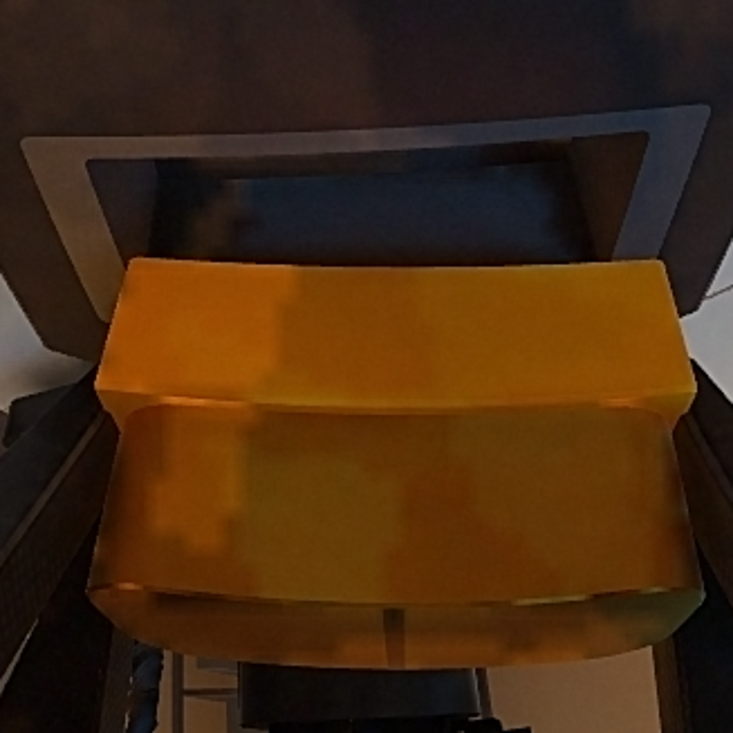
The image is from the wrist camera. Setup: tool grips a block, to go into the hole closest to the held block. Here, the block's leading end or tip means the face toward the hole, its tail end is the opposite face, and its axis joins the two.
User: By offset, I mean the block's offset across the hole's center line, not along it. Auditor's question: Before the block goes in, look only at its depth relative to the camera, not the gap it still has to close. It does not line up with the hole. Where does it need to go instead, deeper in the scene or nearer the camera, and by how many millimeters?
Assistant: Nearer the camera, 12.1 mm

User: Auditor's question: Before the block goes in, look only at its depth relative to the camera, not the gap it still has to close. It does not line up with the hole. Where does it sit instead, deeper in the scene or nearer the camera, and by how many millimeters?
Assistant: Deeper in the scene, 12.1 mm

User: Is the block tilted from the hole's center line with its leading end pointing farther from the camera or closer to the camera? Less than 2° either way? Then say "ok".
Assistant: Farther

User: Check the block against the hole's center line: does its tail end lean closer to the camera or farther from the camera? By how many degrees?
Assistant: Closer, 5°

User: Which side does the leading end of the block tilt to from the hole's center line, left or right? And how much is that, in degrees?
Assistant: Right, 5°

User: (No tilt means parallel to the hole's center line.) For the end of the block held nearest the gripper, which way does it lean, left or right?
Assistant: left
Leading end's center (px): (396,341)
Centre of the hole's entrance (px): (372,237)
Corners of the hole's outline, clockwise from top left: (82,158), (652,129), (602,284), (142,310)
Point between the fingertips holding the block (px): (396,396)
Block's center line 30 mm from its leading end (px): (395,562)
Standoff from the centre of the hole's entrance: 7.9 mm
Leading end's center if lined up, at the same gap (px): (377,292)
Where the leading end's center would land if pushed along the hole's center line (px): (391,289)
